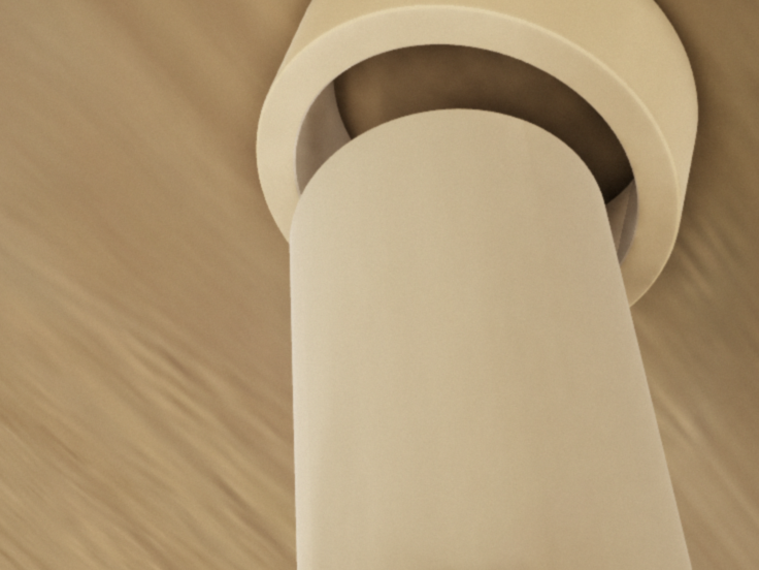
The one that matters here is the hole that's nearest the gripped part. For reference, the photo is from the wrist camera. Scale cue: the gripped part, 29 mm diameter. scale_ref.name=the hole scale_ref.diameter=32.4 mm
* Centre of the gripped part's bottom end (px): (448, 240)
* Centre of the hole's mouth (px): (462, 195)
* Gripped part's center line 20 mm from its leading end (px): (468, 394)
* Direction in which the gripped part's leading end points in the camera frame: [-0.07, -0.72, 0.69]
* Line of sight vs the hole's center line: 41°
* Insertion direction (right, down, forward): [0.22, -0.74, 0.64]
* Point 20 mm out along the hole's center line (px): (415, 343)
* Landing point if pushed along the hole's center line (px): (463, 195)
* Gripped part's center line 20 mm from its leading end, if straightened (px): (398, 397)

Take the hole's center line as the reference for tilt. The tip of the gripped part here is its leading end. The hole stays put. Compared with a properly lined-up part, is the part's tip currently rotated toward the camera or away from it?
The tip is rotated 6° away from the camera.

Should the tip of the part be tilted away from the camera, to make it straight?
No

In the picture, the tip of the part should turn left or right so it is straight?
right

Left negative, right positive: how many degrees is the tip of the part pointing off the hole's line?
-16°

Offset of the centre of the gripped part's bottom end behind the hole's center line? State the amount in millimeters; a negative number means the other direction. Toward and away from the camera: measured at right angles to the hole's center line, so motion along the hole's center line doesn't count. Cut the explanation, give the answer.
0

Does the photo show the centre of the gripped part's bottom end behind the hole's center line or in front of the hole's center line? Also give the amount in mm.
0 mm
